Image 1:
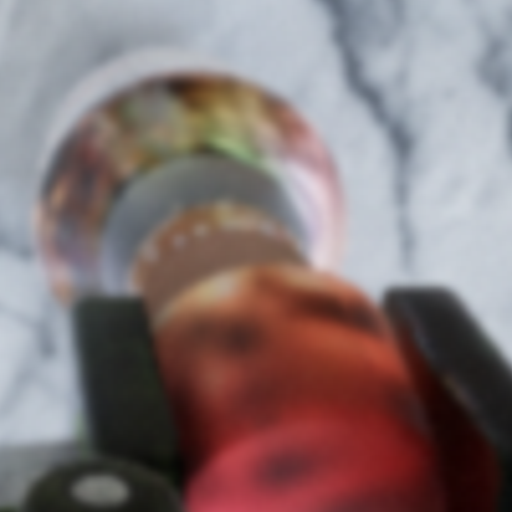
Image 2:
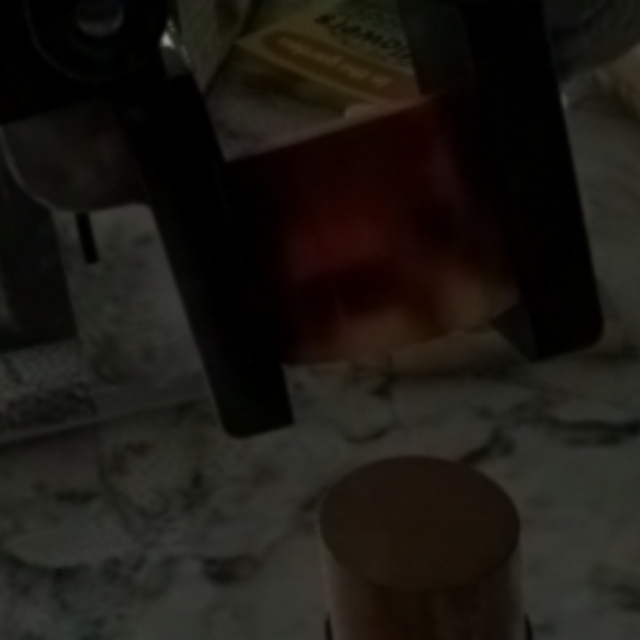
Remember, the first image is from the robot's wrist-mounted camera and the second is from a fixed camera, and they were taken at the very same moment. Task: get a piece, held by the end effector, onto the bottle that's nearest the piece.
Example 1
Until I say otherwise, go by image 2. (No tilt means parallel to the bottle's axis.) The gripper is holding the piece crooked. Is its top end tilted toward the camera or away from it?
away

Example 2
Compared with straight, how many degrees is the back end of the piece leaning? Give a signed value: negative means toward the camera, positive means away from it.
+23°

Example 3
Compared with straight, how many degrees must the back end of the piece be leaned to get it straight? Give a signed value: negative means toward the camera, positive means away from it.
-23°

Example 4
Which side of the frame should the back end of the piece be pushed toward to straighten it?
Right
